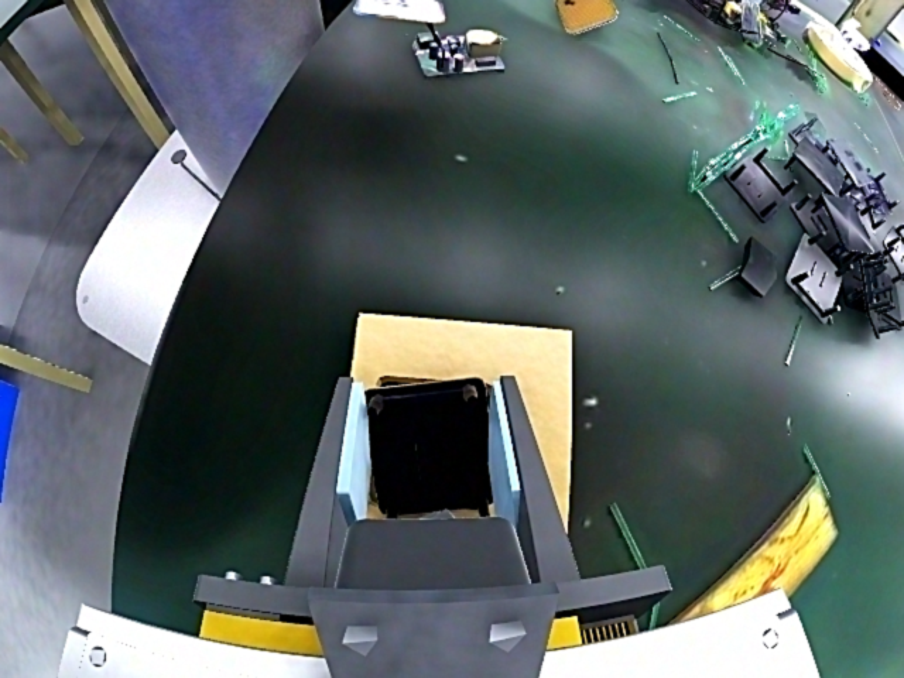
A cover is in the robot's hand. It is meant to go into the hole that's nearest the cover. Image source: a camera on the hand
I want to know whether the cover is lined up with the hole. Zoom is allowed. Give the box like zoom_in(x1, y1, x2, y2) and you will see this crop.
zoom_in(320, 300, 610, 590)
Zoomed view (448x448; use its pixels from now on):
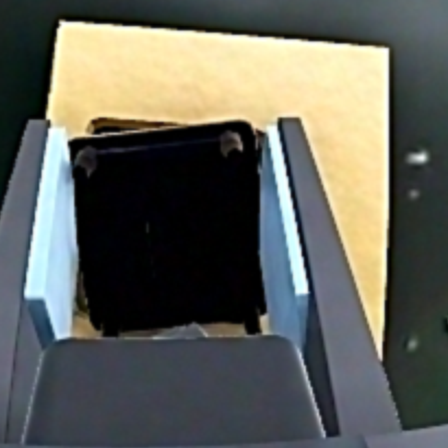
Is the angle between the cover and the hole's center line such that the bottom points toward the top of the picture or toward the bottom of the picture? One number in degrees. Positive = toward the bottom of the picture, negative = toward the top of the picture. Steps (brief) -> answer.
Bottom at (169, 229)
10 mm back along its center line: (169, 245)
If it were straight, that would be at (170, 227)
The difference has a component of 17.8 px toward the bottom of the picture
At about 5.04 px/mm, that's 17.8 / 5.04 = 3.5 mm
Its tail end leans asin(3.5 / 10) = 20° that way, so its bottom points toward the top of the picture
Answer: -20
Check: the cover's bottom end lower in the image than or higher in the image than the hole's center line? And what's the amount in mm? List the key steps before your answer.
Bottom at (169, 229), hole at (170, 223)
Gap along the axis ≈ 10.6 mm
Pushed straight in, it lands at (168, 231)
Its miss has a component of 7.9 px toward the bottom of the picture
Scale that way ≈ 4.37 px/mm
Offset = 7.9 / 4.37 = 1.8 mm
Answer: 1.8 mm lower
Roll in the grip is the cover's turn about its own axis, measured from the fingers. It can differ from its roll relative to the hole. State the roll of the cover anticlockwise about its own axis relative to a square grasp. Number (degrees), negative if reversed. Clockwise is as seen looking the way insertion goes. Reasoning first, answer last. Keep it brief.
Across its bottom, its midline runs from (76, 237) to (263, 218)
Square in the fingers, that would run from (75, 229) to (263, 227)
So it's rolled about 6° anticlockwise
Answer: 6
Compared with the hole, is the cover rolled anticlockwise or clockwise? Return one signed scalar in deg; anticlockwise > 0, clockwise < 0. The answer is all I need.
11
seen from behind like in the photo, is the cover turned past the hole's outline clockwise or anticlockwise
anticlockwise
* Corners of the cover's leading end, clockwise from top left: (61, 137), (254, 116), (271, 311), (91, 329)
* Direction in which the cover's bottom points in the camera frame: [-0.04, -0.07, 1.00]
